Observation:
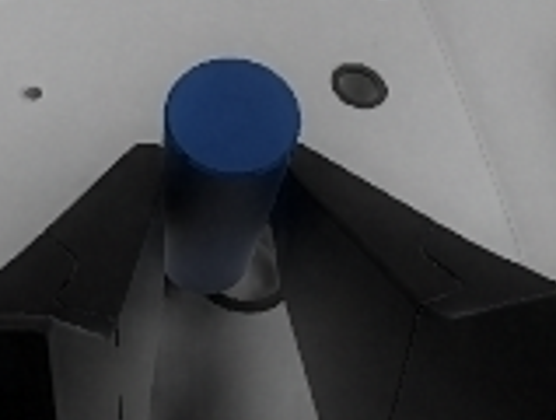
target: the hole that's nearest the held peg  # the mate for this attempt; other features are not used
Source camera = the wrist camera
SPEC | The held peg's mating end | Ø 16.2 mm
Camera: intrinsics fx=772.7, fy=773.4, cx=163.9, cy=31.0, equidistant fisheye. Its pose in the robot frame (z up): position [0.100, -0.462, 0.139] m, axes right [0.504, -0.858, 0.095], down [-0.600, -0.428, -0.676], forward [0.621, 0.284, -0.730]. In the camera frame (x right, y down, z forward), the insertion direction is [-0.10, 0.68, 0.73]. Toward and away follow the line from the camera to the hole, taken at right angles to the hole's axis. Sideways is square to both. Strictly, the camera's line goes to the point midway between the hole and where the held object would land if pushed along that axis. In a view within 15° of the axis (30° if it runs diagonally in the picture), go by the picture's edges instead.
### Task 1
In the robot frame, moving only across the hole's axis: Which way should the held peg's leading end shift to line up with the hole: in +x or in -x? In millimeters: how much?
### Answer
+x, 4.1 mm
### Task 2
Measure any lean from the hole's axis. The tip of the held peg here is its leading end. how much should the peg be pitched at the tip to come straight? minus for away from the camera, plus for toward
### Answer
+9°
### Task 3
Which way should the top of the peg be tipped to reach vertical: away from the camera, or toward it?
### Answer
away
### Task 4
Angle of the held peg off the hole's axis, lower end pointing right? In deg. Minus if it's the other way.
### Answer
1
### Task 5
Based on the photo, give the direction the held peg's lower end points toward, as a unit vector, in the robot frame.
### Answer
[0.16, 0.00, -0.99]
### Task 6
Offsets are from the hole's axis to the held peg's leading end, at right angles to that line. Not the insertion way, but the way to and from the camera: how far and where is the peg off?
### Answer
2.9 mm too close to the camera
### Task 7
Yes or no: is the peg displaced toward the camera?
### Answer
Yes
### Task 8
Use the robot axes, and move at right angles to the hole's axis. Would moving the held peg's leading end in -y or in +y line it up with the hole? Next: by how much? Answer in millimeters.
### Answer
-y, 6.2 mm
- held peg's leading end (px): x=205, y=250
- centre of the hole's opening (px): x=244, y=256
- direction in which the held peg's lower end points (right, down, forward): [-0.02, 0.57, 0.82]
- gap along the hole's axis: 2.5 mm
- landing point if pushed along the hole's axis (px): x=203, y=257
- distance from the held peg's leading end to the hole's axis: 7.4 mm
